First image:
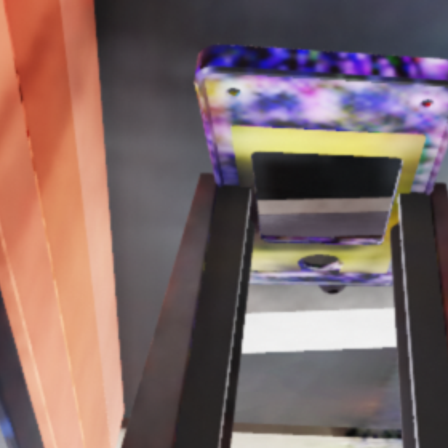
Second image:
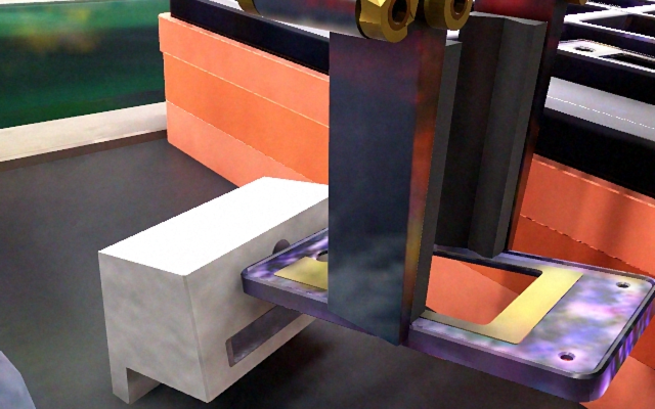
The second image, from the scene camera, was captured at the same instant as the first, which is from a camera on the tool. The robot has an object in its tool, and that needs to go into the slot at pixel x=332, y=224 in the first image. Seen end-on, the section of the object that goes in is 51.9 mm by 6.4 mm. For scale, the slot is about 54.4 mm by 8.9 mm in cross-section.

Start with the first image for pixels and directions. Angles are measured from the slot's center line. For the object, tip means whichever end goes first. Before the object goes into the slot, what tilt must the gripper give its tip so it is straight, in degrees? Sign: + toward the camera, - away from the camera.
+2°

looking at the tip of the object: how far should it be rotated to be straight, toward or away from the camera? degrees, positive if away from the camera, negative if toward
-2°

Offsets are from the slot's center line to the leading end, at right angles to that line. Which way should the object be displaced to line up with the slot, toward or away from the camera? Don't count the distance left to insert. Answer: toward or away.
away

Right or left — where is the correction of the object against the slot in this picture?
Right

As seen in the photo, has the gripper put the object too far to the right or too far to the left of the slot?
It has put it too far to the left.

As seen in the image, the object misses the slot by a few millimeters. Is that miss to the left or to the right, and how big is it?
To the left, 6 mm

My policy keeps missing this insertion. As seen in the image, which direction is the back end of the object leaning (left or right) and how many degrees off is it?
Right, 4 degrees

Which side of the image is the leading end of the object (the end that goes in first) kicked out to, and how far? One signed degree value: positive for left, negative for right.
4°

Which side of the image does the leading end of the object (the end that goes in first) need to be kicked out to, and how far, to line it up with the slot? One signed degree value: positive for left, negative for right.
-4°
